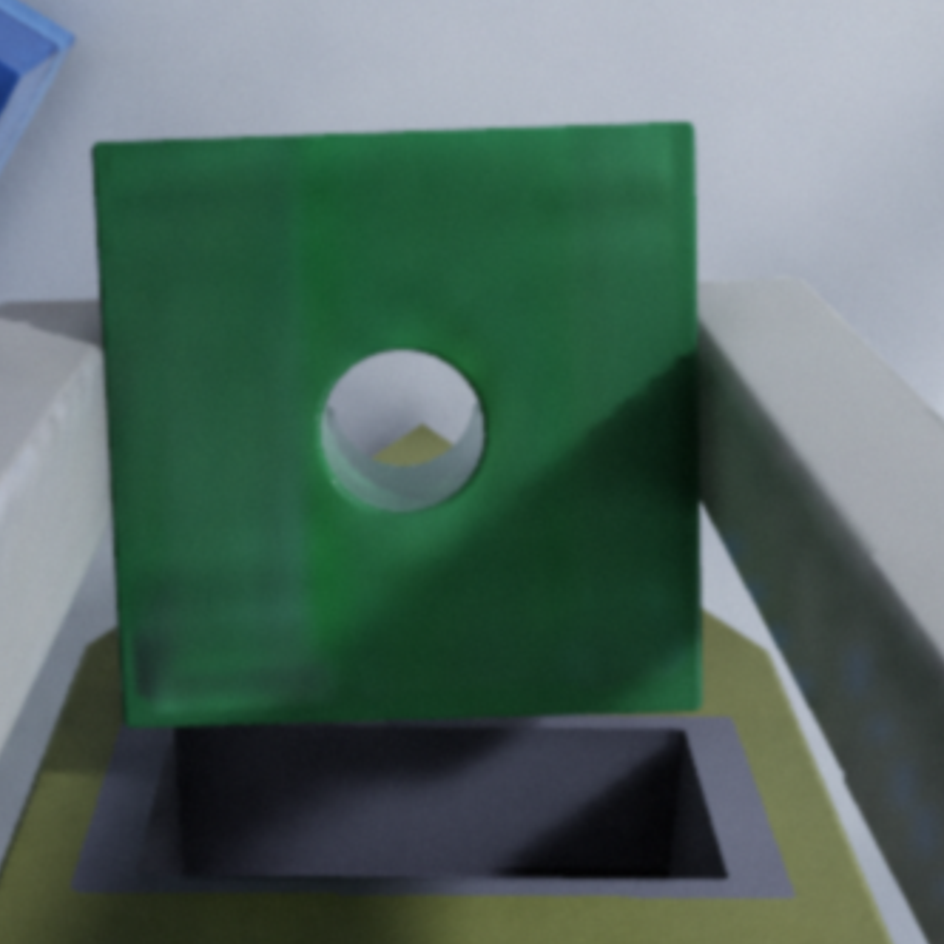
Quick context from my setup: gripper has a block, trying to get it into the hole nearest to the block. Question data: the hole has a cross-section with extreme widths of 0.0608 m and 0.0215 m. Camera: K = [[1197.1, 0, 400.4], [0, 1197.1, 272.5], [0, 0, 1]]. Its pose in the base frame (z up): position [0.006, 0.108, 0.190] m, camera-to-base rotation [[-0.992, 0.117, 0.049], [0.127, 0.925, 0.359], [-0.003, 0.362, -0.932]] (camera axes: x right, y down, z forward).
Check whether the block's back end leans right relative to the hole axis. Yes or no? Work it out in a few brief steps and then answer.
Leading end at (412, 679)
50 mm back along its center line: (396, 227)
If it were straight, that would be at (416, 255)
The difference has a component of 22.9 px left
At about 9.89 px/mm, that's 22.9 / 9.89 = 2.3 mm
Its back end leans asin(2.3 / 50) = 3° that way, so its leading end points right
=> No
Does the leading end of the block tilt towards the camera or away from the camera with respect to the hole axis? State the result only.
Towards
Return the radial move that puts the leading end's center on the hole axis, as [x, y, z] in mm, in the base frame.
[-2.0, 0.3, 4.4]
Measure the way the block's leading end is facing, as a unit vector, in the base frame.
[0.09, 0.96, 0.28]
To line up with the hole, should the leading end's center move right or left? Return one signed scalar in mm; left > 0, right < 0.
-2.1
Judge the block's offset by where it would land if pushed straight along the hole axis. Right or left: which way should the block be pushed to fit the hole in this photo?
It should be pushed to the right.
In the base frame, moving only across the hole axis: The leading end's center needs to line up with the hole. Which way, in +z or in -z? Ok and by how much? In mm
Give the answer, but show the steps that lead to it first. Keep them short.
Move right ≈ 2.1 mm, along [-0.99, 0.13, 0.02]
Move away from the camera ≈ -4.4 mm, along [-0.02, 0.00, -1.00]
z: 2.1 × 0.02 + -4.4 × -1.0 = 4.4 mm
=> 4.4 mm +z
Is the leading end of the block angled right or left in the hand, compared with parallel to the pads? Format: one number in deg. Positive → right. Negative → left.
0
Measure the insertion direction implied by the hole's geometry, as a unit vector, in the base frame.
[0.13, 0.99, 0.00]
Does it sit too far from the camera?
Yes.
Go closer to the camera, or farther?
Closer.
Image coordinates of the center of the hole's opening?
(429, 796)
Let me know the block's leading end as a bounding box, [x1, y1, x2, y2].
[122, 636, 704, 729]
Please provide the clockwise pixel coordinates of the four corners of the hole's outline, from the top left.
(173, 724), (684, 729), (729, 879), (134, 874)
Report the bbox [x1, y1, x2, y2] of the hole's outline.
[134, 724, 729, 879]
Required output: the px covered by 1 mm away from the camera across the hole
7.0
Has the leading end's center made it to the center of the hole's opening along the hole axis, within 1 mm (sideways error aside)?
No
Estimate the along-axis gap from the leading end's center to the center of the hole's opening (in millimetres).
12.2
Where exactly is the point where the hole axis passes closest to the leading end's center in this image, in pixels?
(431, 707)
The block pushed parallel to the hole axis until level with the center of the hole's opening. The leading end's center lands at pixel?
(411, 766)
